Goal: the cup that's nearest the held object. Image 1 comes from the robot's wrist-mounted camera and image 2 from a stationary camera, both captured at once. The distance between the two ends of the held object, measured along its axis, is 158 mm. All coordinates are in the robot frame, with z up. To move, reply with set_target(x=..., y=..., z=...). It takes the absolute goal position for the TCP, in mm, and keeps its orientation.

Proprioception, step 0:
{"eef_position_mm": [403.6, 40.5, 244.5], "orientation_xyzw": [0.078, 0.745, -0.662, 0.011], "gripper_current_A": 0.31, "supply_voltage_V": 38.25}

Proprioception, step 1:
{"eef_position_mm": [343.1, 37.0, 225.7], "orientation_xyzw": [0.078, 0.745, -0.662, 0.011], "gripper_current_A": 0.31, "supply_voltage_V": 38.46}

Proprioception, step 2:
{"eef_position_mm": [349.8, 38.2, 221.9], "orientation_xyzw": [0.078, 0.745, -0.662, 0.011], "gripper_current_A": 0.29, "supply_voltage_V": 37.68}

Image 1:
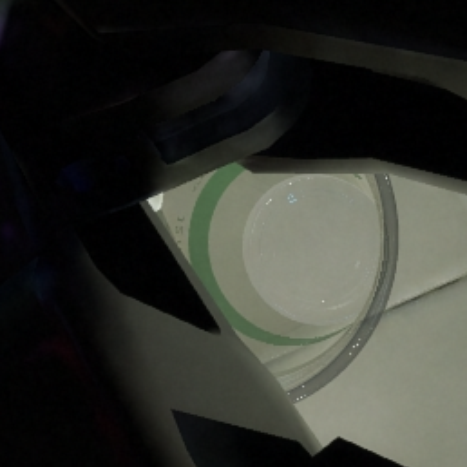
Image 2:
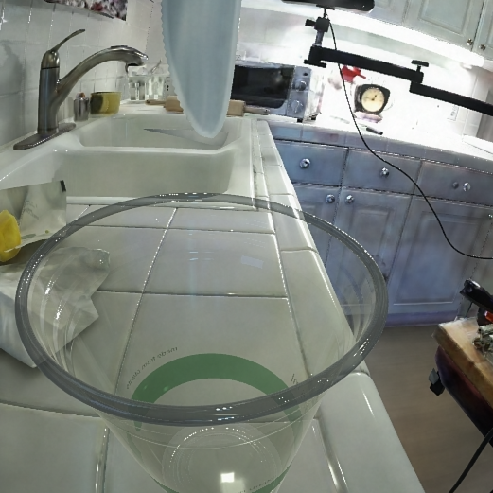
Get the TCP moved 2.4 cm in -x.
set_target(x=325.8, y=38.2, z=221.9)
